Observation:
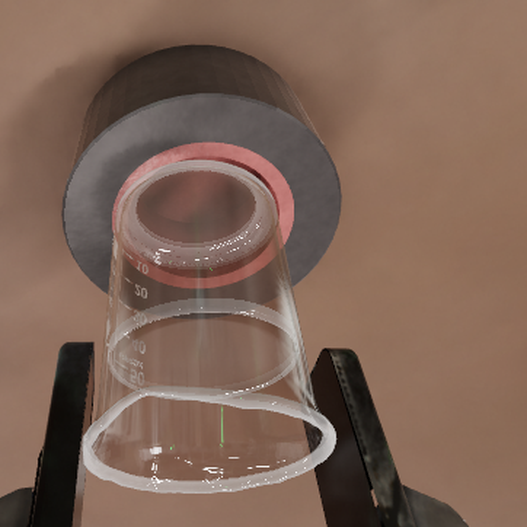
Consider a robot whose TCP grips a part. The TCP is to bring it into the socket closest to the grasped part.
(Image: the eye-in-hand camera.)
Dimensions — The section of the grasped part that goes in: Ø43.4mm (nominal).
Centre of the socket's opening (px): x=204, y=221
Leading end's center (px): x=196, y=207
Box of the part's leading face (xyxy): [123, 155, 268, 250]
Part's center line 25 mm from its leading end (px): x=200, y=288
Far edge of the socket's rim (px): x=211, y=277
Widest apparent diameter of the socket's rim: 152 px
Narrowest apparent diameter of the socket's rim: 120 px
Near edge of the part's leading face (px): x=188, y=156
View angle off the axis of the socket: 39°
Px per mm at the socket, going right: 3.4
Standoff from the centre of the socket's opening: 4.4 mm
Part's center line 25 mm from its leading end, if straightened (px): x=203, y=272
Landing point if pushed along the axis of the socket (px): x=195, y=197

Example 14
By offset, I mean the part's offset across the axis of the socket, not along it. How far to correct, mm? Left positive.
-1.7 mm

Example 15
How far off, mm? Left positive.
1.7 mm

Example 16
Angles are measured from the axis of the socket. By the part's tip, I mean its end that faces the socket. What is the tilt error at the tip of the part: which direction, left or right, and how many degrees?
Right, 3°

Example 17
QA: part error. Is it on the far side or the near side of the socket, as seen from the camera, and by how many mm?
Near side, 8.8 mm

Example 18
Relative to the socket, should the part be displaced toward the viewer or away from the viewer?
Away from the viewer

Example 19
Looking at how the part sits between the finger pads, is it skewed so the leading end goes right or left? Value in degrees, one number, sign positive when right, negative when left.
1

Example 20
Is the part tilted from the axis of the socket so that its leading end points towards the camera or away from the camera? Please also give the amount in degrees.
13° towards
